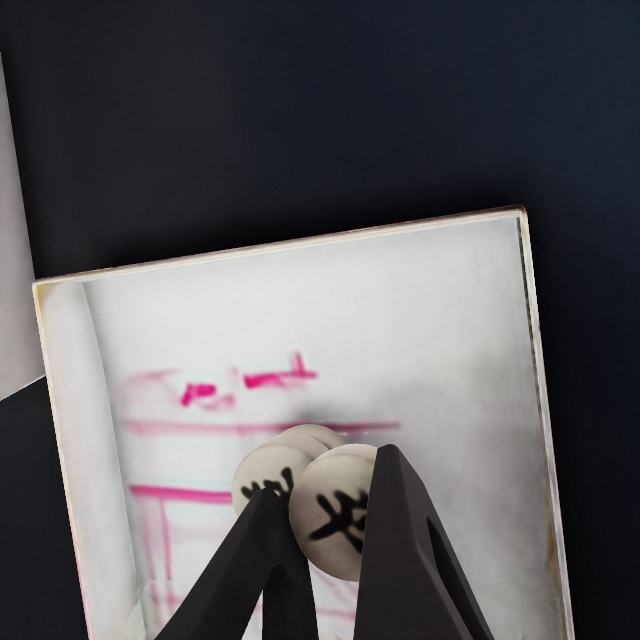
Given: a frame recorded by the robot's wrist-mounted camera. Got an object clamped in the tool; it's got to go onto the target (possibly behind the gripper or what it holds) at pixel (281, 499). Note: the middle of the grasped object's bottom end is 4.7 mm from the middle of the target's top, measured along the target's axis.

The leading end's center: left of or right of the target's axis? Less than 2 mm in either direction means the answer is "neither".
right
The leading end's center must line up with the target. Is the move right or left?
left
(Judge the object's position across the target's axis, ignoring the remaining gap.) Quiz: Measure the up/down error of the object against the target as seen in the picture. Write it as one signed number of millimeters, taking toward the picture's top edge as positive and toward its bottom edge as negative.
+3 mm
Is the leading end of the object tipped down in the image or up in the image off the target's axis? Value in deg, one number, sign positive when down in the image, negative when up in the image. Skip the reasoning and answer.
3
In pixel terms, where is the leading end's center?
(361, 502)
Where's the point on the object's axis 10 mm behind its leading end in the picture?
(348, 518)
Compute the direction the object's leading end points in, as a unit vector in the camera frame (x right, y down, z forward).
[0.31, -0.04, 0.95]
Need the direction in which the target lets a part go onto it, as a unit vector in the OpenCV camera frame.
[0.29, -0.10, 0.95]
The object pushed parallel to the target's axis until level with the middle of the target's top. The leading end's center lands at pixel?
(366, 495)
